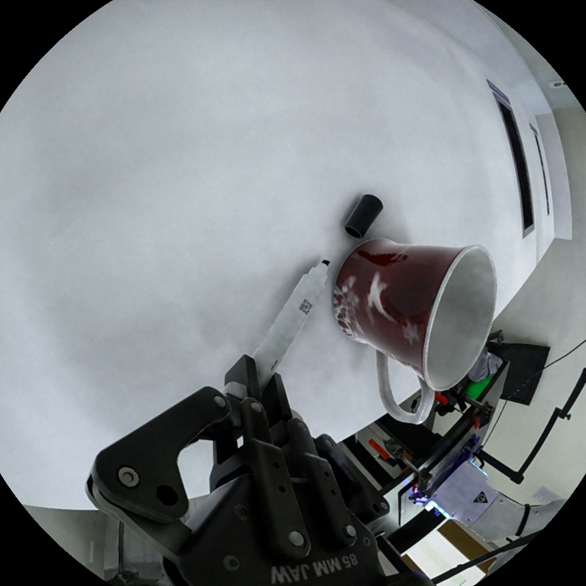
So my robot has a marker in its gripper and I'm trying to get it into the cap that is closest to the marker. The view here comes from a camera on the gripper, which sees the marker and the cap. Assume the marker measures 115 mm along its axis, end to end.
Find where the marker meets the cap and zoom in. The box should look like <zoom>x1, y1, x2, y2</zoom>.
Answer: <zoom>290, 210, 410, 330</zoom>
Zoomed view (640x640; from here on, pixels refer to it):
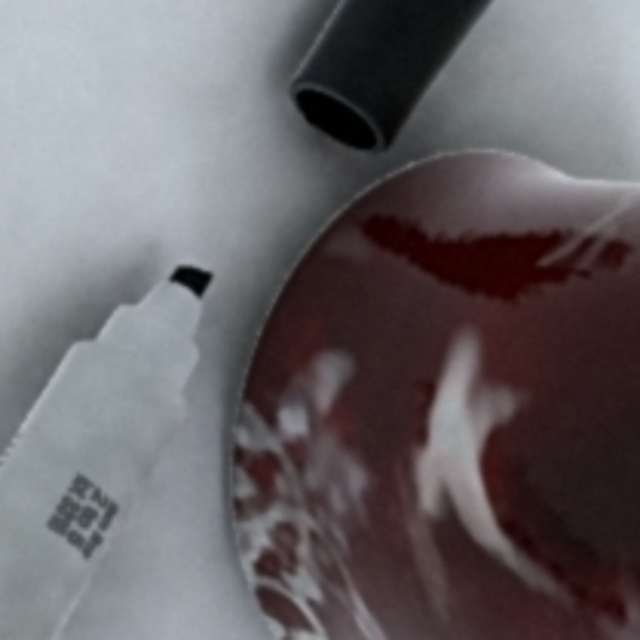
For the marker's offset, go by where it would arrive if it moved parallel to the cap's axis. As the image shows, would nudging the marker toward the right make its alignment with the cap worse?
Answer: No
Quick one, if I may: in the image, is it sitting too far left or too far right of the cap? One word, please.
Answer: left
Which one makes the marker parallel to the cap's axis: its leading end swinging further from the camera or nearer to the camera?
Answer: nearer
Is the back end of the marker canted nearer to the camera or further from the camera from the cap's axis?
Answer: nearer
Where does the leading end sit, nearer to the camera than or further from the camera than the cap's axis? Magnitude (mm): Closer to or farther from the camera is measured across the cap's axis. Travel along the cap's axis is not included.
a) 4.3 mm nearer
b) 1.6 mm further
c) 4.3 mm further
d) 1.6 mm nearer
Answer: a
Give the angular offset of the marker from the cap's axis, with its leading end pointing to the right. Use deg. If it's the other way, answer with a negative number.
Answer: -4
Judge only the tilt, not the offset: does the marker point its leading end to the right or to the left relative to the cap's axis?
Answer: left
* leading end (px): x=201, y=267
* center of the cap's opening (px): x=336, y=118
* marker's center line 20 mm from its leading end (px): x=129, y=387
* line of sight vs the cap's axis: 67°
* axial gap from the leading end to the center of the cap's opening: 30.1 mm
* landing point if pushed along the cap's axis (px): x=321, y=93
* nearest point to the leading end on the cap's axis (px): x=220, y=289
